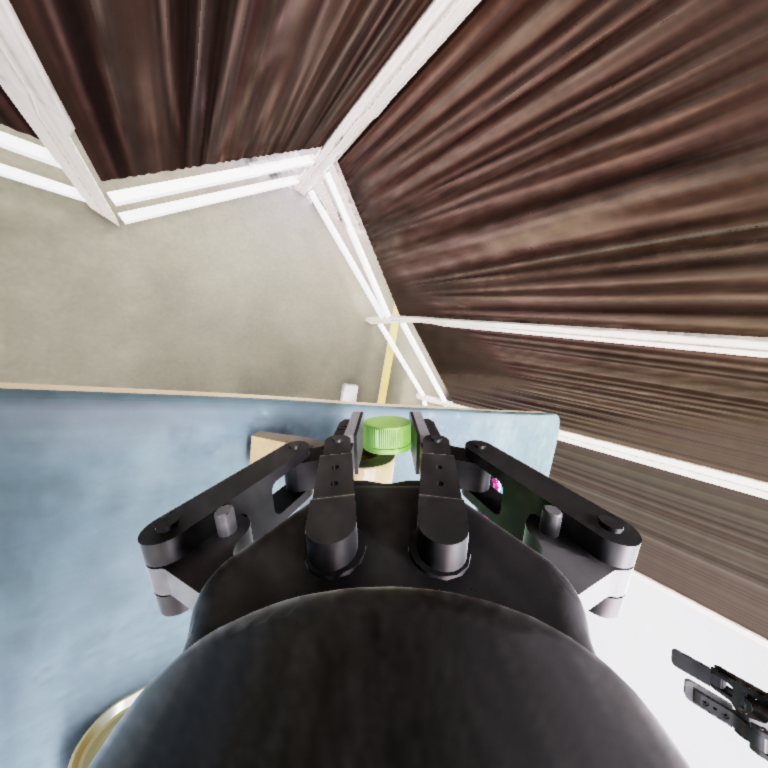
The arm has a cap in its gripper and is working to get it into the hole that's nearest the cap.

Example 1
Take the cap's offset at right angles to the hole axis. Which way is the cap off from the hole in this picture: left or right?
right
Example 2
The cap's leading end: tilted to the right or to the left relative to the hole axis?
right
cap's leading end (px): [387, 445]
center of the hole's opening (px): [355, 449]
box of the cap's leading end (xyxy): [363, 437, 411, 455]
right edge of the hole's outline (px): [379, 452]
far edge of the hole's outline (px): [357, 440]
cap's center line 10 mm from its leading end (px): [387, 430]
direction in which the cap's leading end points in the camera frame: [0.01, 0.99, 0.11]
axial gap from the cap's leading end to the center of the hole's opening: 5.1 mm
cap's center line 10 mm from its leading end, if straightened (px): [389, 430]
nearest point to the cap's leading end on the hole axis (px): [355, 441]
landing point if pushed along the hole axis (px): [386, 453]
